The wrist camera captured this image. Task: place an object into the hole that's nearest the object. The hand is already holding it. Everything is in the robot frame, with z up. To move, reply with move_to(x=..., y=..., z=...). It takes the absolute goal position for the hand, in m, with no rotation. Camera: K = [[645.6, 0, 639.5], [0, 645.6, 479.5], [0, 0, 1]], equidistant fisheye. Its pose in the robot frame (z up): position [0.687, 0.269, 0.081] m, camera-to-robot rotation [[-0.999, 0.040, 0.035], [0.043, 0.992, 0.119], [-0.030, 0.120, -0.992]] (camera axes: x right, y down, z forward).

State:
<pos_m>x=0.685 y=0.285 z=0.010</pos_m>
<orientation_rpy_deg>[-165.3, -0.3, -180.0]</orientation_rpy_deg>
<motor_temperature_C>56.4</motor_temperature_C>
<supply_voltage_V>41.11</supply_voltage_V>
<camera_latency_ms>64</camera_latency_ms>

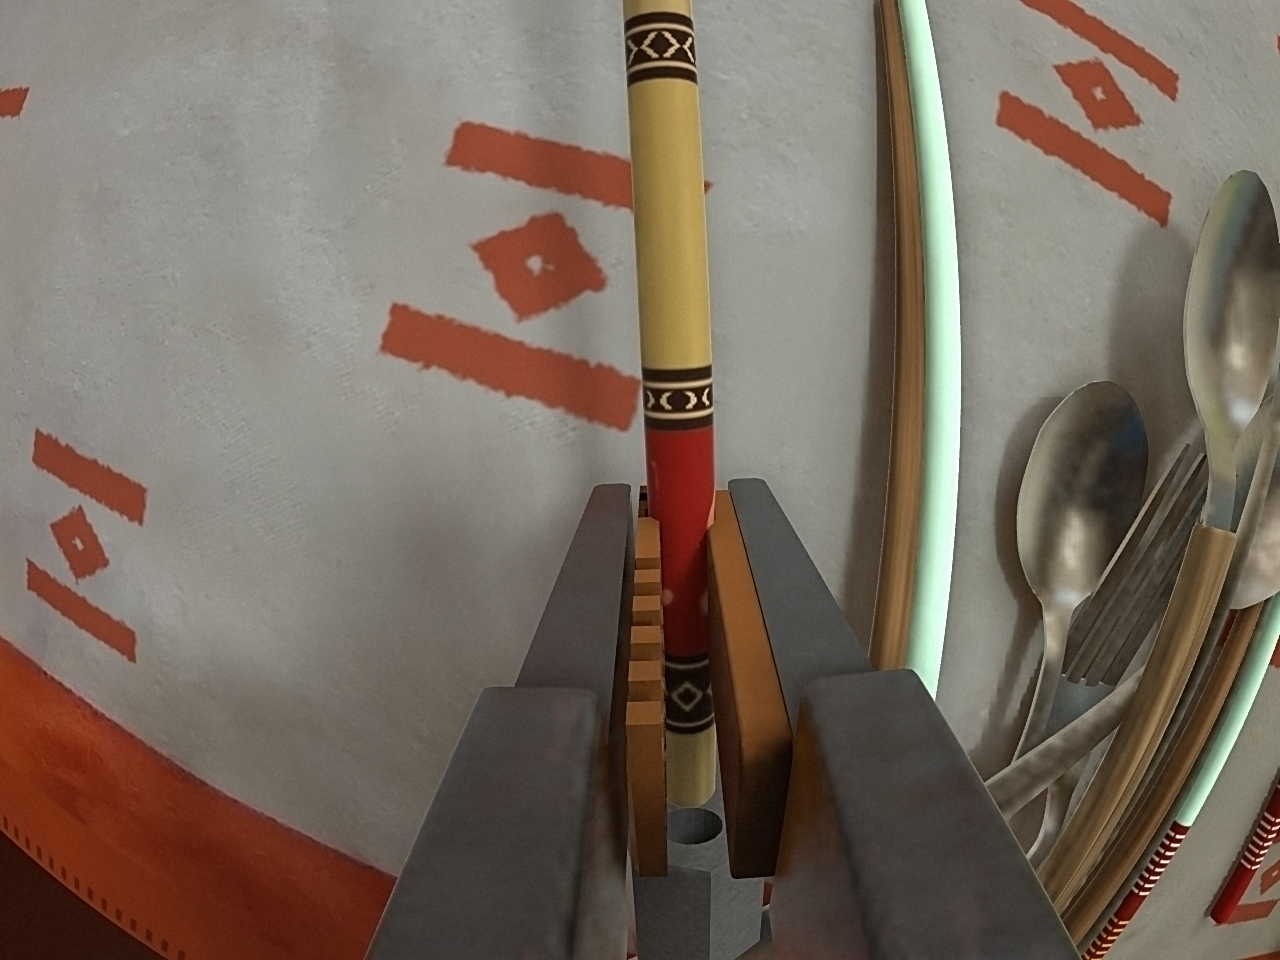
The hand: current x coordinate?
0.685 m

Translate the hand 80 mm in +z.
move_to(x=0.685, y=0.285, z=0.090)
